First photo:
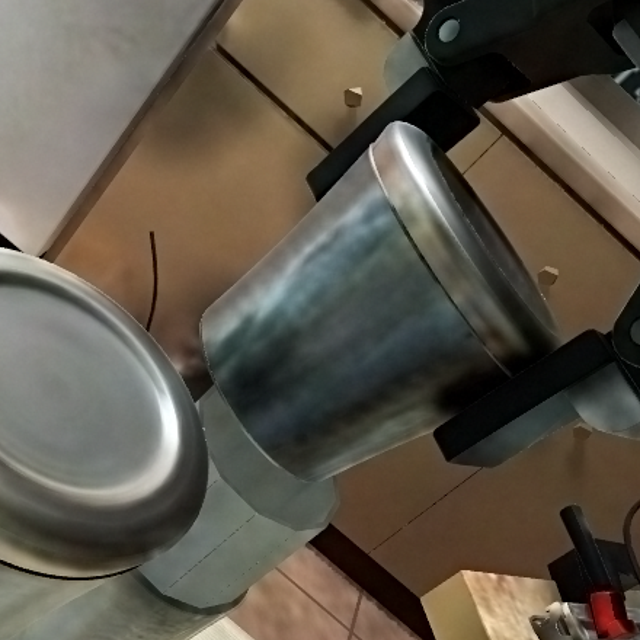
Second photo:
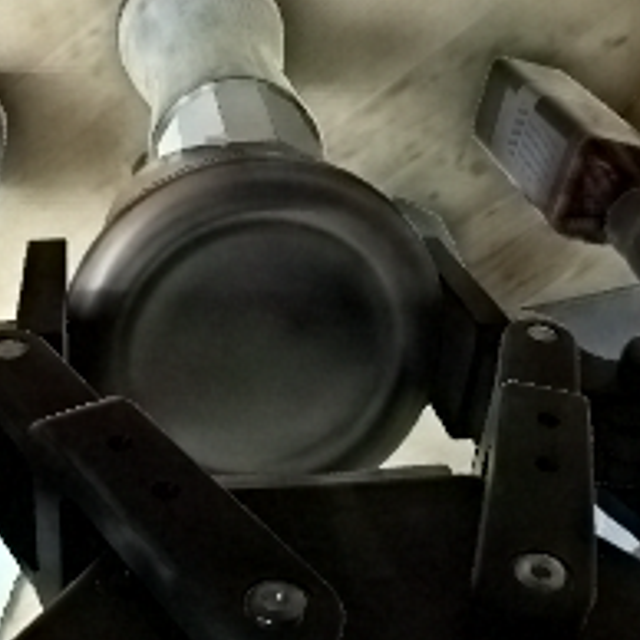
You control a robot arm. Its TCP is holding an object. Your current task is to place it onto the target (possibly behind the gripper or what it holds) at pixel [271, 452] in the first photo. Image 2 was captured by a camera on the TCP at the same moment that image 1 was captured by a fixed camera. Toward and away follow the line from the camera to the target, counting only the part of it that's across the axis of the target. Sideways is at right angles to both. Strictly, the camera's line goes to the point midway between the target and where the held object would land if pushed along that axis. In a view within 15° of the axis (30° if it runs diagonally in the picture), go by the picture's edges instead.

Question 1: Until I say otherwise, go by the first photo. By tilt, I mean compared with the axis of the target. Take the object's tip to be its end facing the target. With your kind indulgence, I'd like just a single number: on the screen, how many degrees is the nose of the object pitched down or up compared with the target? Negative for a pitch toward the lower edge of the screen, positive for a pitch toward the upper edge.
+9°
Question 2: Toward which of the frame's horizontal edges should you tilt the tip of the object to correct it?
Toward the bottom edge
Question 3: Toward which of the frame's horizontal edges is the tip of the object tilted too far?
Toward the top edge
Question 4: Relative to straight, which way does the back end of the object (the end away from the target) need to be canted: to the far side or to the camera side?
Camera side
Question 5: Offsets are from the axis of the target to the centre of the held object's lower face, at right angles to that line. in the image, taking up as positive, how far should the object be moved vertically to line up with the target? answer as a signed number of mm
-11 mm
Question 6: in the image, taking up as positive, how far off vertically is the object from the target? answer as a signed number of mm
+11 mm
